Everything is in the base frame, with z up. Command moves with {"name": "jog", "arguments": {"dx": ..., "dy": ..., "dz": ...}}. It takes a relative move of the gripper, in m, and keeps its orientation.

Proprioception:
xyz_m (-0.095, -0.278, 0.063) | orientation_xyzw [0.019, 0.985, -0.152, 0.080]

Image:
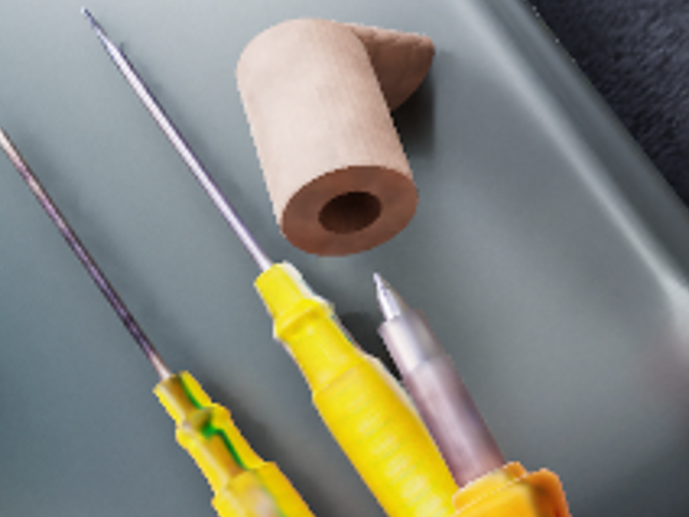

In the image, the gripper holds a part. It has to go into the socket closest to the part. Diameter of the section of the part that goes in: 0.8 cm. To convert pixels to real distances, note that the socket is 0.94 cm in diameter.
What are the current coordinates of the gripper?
(-0.095, -0.278, 0.063)
